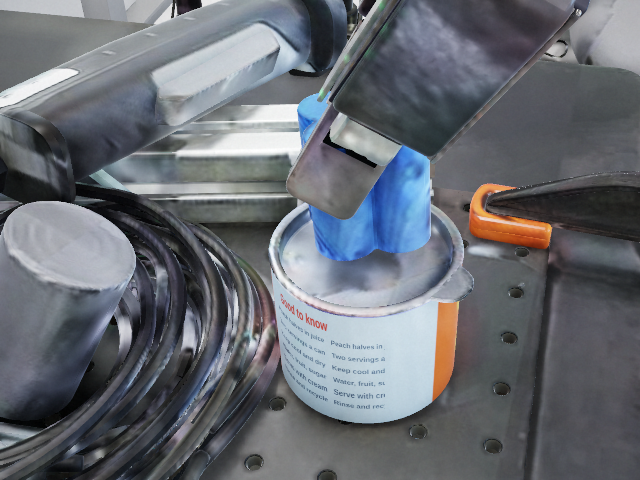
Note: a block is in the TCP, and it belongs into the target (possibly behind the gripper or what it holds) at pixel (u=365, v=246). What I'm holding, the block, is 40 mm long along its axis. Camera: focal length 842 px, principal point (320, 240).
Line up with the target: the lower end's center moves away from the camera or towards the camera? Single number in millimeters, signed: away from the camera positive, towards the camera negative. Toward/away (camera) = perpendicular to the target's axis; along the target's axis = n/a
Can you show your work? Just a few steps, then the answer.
Lower end at (368, 223), target at (365, 246)
Gap along the axis ≈ 9.5 mm
Pushed straight in, it lands at (368, 245)
Its miss has a component of 0.6 px away from the camera
Scale that way ≈ 1.94 px/mm
Offset = 0.6 / 1.94 = 0.3 mm
Final answer: -0.3

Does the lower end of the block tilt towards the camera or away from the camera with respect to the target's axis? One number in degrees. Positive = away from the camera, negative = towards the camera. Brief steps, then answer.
If it were straight, the block would be seen about 51° from end-on
It's seen about 55° from end-on
Its upper end leans 55 - 51 = 4° away from the camera, so its lower end points towards the camera
Final answer: -4

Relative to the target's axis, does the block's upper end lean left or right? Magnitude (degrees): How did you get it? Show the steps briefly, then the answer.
Lower end at (368, 223)
10 mm back along its center line: (366, 197)
If it were straight, that would be at (368, 198)
The difference has a component of 2.0 px left
At about 3.15 px/mm, that's 2.0 / 3.15 = 0.6 mm
Its upper end leans asin(0.6 / 10) = 3° that way, so its lower end points right
Final answer: 3° left

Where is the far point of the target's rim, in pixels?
(365, 194)

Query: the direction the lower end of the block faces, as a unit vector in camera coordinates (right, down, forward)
[0.09, 0.80, 0.59]
